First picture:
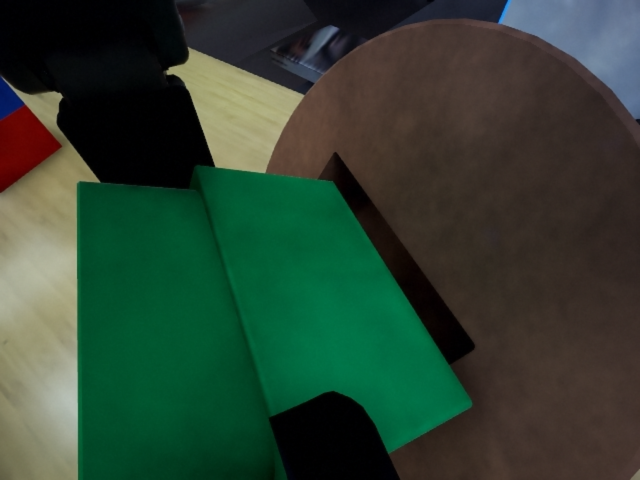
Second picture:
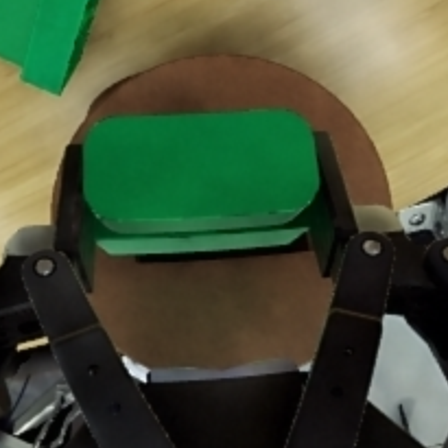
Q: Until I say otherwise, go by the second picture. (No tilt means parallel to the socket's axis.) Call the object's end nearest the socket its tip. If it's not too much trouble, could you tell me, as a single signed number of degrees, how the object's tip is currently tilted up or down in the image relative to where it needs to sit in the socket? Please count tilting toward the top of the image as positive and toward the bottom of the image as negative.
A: -3°
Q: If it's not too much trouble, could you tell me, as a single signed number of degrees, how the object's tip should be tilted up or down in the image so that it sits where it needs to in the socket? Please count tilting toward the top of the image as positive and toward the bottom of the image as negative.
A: +3°
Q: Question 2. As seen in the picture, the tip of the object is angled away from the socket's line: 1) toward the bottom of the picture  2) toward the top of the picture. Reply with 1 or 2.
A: 1
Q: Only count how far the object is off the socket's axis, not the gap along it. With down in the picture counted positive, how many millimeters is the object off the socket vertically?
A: -1 mm
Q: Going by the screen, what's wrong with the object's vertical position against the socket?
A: It's high
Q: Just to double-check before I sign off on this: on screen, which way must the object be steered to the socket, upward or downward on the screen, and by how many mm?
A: Downward, 1 mm
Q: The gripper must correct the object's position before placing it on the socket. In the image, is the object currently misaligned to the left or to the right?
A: To the left
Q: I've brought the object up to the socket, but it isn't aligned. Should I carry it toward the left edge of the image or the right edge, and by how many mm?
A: The right edge, 10 mm
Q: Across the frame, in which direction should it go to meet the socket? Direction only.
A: right
